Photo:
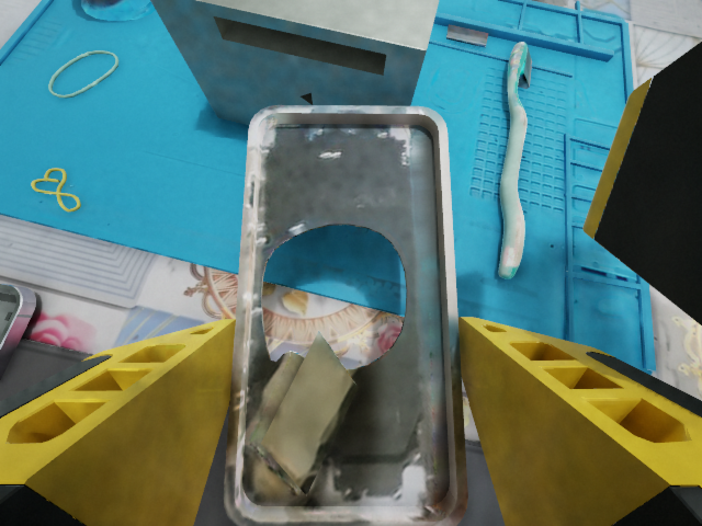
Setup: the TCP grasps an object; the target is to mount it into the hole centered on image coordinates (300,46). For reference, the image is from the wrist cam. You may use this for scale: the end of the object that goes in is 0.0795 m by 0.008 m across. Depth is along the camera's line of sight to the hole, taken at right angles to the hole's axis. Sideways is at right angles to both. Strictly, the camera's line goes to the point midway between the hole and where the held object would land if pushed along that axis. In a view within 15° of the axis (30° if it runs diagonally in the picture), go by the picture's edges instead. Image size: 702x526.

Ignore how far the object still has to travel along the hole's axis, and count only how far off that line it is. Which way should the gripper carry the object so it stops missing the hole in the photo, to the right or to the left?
It should carry it to the left.

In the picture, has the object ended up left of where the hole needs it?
No

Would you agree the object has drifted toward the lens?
Yes

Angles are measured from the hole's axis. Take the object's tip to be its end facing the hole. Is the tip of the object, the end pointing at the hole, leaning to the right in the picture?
No

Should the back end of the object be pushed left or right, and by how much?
Left, 16°
